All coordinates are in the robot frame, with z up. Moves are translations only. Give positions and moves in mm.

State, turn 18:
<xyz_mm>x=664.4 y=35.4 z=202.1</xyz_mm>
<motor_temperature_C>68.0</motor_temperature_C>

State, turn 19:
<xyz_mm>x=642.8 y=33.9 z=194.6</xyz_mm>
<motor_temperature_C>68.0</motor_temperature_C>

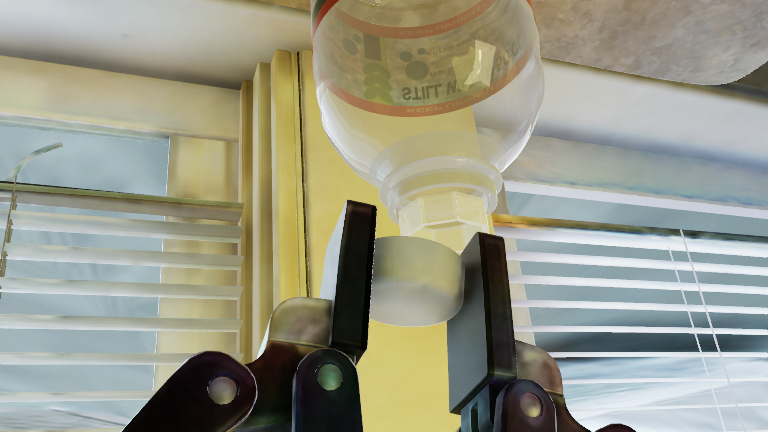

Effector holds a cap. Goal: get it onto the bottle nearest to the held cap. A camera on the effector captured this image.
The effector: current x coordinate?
642.8 mm
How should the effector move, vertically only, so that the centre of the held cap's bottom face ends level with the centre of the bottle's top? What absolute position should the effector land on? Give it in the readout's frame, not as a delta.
x=642.8 y=33.9 z=188.0
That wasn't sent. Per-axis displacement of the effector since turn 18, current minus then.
x=-21.6 y=-1.5 z=-7.5
